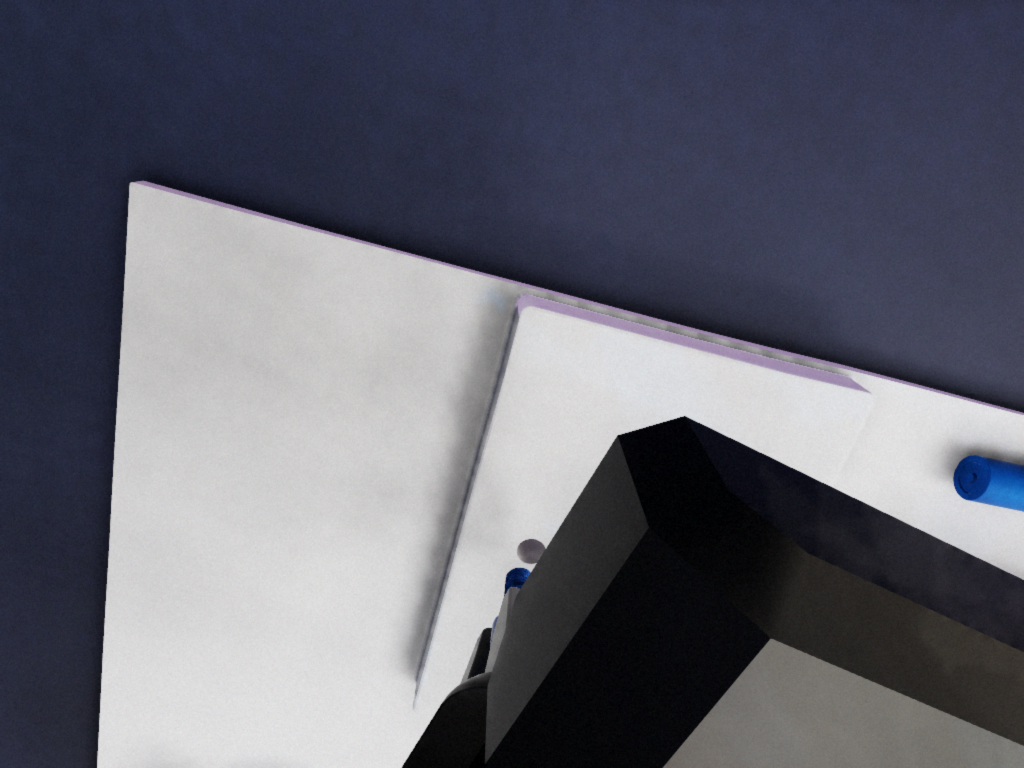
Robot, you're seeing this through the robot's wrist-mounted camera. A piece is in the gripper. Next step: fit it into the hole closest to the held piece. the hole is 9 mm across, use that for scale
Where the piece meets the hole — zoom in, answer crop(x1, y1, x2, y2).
crop(490, 500, 590, 600)
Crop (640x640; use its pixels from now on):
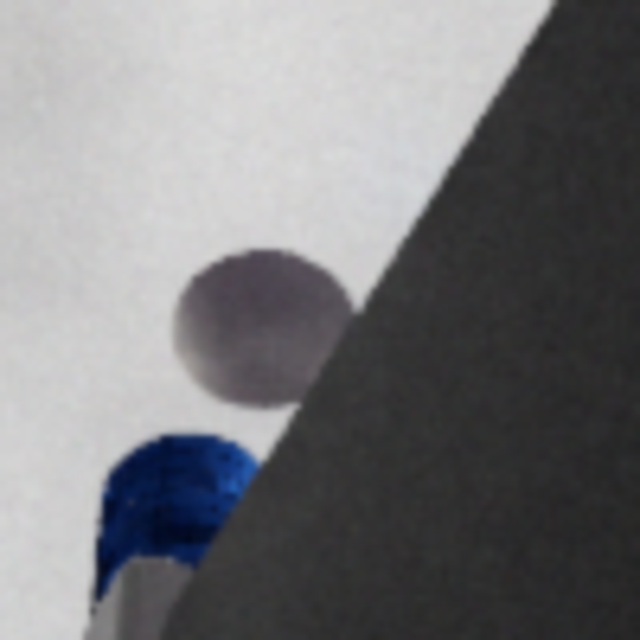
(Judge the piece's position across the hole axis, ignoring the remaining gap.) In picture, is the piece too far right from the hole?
No
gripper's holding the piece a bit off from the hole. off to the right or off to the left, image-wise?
to the left
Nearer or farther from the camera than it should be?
nearer
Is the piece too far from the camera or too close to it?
Too close to the camera, by 0.8 mm.
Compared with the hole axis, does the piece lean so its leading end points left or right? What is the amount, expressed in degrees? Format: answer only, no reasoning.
Right, 4 degrees
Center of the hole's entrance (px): (264, 330)
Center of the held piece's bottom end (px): (187, 498)
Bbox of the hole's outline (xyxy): [172, 252, 356, 408]
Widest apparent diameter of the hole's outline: 184 px
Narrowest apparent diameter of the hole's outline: 154 px
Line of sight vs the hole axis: 35 degrees
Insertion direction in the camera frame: [-0.01, -0.35, 0.94]
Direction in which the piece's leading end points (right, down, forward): [0.06, -0.37, 0.93]
